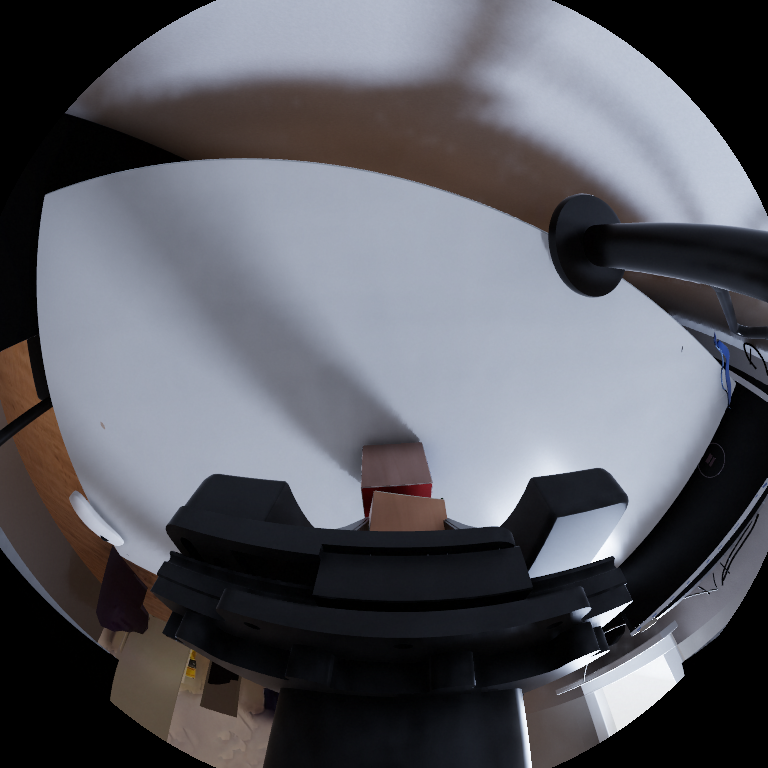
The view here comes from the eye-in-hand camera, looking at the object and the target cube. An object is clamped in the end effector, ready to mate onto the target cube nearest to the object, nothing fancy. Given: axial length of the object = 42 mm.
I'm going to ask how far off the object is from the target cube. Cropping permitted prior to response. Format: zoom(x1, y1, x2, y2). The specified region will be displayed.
zoom(310, 440, 470, 600)
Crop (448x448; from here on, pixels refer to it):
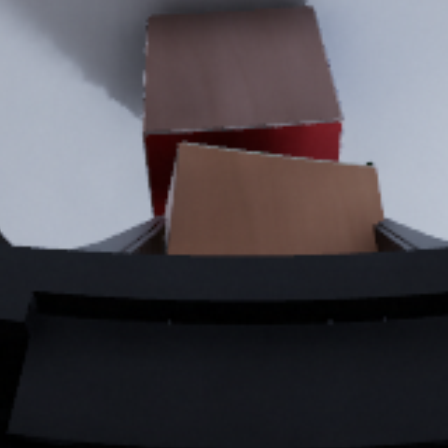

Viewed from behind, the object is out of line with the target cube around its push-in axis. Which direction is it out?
Clockwise

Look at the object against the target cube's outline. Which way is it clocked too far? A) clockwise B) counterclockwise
A

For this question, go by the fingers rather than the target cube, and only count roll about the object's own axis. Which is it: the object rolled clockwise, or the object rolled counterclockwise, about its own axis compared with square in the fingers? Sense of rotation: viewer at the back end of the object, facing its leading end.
Clockwise

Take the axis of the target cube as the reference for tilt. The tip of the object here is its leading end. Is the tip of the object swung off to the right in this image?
Yes.

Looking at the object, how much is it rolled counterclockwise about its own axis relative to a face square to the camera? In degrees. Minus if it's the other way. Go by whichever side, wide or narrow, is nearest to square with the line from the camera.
-11
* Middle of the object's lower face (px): (260, 214)
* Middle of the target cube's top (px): (245, 194)
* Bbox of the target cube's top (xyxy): [140, 118, 345, 256]
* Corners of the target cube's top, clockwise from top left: (140, 132), (345, 118), (334, 244), (157, 256)
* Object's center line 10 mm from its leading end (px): (260, 251)
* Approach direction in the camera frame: [-0.04, -0.39, 0.92]
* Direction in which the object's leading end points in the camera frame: [0.05, -0.39, 0.92]
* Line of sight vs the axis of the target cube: 48°
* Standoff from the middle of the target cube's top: 6 mm
